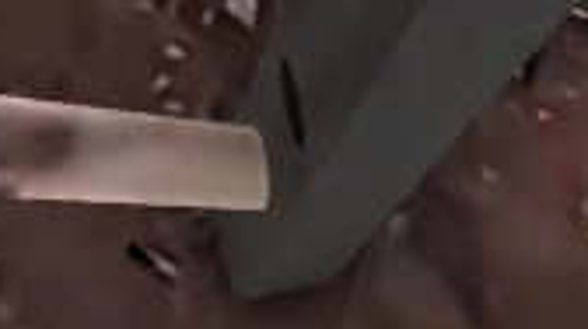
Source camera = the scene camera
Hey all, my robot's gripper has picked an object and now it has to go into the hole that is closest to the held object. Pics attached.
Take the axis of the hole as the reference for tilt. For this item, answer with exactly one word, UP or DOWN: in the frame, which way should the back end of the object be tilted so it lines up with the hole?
DOWN
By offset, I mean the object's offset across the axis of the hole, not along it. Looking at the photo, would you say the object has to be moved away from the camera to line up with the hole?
Yes
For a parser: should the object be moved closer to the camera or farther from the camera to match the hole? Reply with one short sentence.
It should be moved farther from the camera.
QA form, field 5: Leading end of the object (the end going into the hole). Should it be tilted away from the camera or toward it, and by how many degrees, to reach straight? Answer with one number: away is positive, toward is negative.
-14°
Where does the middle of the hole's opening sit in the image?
[291, 103]
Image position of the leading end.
[260, 168]
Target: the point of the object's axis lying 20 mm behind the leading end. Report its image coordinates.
[139, 157]
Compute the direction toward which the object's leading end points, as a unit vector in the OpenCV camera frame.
[0.74, 0.06, 0.67]
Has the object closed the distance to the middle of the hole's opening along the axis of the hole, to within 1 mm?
no
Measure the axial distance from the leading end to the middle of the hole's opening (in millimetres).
8.7 mm
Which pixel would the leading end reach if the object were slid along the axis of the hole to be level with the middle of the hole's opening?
[311, 161]
